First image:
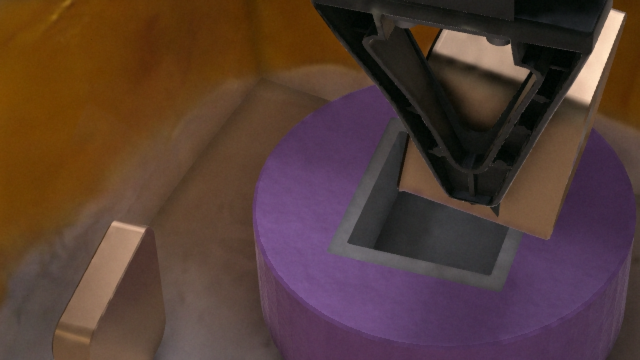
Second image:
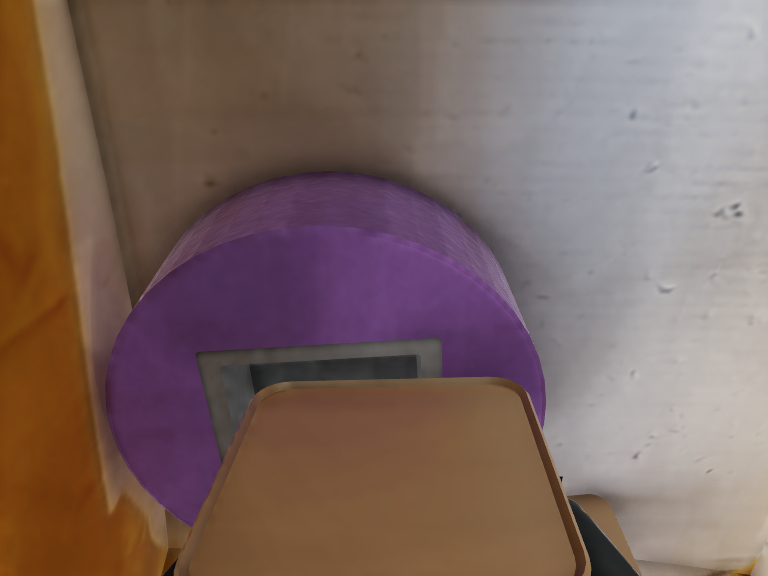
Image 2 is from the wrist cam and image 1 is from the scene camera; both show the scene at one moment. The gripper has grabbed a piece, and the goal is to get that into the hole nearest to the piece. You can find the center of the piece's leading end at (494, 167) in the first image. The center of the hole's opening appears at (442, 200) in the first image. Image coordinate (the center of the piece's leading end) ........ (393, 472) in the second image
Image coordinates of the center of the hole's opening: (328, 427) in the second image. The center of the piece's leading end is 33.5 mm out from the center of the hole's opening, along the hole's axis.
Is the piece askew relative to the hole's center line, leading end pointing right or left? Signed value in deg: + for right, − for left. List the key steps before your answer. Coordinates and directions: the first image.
Leading end at (494, 167)
30 mm back along its center line: (516, 81)
If it were straight, that would be at (497, 80)
The difference has a component of 19.2 px right
At about 4.06 px/mm, that's 19.2 / 4.06 = 4.7 mm
Its back end leans asin(4.7 / 30) = 9° that way, so its leading end points left
Answer: -9
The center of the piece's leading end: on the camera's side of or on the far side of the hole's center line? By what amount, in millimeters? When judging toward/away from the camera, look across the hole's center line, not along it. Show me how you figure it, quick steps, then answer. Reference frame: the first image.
The first image: leading end at (494, 167), hole at (442, 200)
The second image: leading end at (393, 472), hole at (328, 427)
Let g be the gap along the axis, d the offset away from the first image's camera, and s the offset to the right in the first image
s ≈ 13.5 mm
In the first image it looks 8.9 mm out along the axis: 0.7 g + 0.71 d - 0.01 s = 8.9
In the second image it looks 12.6 mm across the axis (right is positive): -0.91 d - 0.42 s = 12.6
Solving: g = 33.3 mm, d = -20.1 mm
Answer: 20.1 mm to the camera's side
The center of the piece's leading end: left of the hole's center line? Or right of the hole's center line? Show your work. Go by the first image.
Leading end at (494, 167), hole at (442, 200)
Gap along the axis ≈ 33.5 mm
Pushed straight in, it lands at (490, 254)
Its miss has a component of 48.7 px right
Scale that way ≈ 3.61 px/mm
Offset = 48.7 / 3.61 = 13.5 mm
Answer: right
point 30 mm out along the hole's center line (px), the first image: (444, 123)
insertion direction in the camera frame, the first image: [0.04, 0.71, 0.71]
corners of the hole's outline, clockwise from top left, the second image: (217, 366), (422, 354), (425, 481), (247, 491)
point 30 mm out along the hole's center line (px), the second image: (320, 528)
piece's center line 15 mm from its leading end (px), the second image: (391, 531)
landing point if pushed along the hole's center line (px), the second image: (388, 364)
